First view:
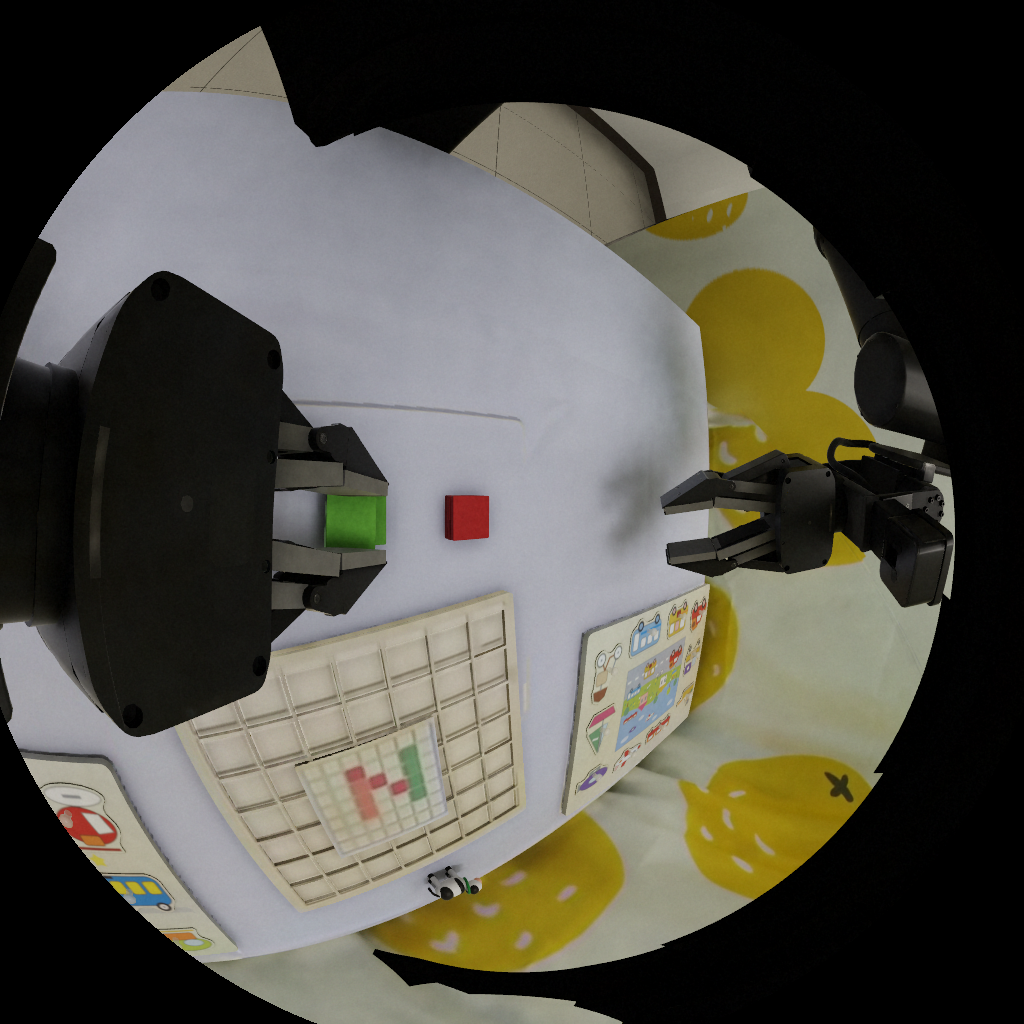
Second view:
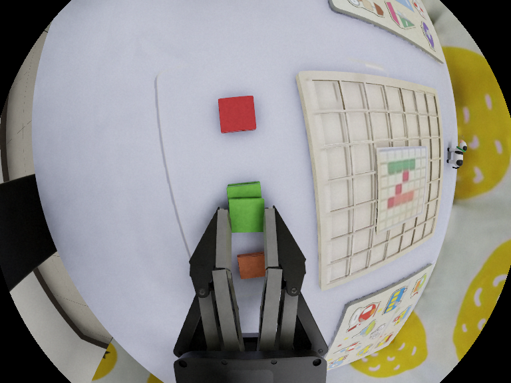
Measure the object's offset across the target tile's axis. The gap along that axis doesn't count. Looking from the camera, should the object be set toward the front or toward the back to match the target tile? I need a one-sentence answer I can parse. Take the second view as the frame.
It should be set toward the front.
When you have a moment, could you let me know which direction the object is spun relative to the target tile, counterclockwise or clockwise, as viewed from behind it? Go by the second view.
Clockwise
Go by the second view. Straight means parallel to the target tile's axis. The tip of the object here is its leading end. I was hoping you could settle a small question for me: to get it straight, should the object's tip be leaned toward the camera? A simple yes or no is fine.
Yes
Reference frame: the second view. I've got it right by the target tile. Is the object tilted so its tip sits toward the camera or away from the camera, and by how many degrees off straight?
Tip away from the camera, 5°
